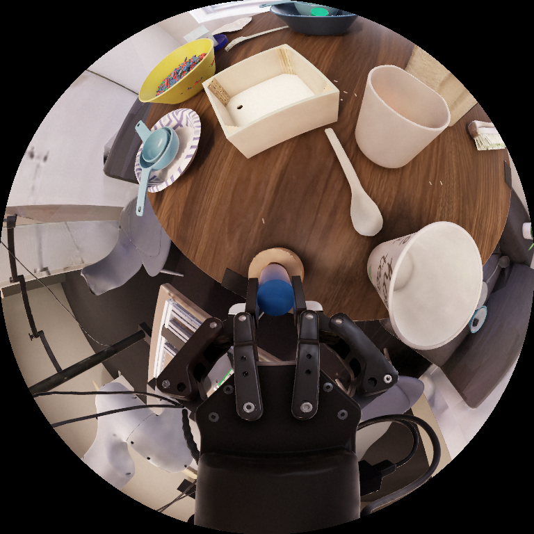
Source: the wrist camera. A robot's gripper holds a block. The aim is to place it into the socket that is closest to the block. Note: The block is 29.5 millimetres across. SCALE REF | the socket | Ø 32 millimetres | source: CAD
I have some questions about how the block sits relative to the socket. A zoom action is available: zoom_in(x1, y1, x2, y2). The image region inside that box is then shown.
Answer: zoom_in(200, 220, 300, 320)
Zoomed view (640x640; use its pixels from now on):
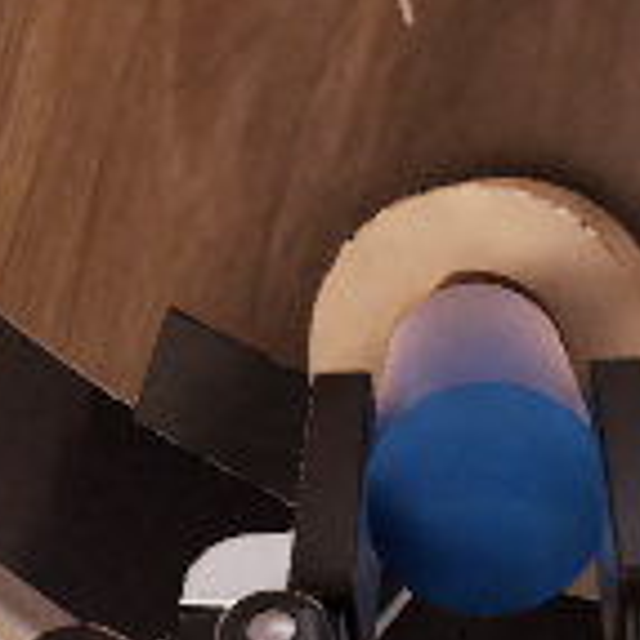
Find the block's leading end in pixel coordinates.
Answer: (475, 370)
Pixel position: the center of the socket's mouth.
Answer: (474, 363)
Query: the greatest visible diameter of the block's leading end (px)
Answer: 179
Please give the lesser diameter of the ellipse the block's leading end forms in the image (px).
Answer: 171
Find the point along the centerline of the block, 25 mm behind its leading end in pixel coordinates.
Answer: (479, 416)
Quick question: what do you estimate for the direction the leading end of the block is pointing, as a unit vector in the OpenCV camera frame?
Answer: [0.01, -0.21, 0.98]
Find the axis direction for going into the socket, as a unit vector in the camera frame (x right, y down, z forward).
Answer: [0.28, -0.14, 0.95]
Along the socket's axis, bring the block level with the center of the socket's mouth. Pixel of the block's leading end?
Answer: (484, 363)
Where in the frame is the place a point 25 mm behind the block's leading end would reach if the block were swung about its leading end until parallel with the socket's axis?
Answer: (433, 404)
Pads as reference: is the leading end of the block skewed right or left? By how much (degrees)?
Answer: 1° left
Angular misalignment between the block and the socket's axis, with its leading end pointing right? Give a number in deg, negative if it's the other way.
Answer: -15
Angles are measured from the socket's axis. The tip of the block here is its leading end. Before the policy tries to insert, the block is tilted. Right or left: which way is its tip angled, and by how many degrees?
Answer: Left, 15 degrees
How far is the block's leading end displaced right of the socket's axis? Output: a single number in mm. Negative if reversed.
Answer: 1.7
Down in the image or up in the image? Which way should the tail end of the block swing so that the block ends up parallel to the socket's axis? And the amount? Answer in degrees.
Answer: 4° up
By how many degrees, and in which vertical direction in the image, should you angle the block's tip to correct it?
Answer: 4° down
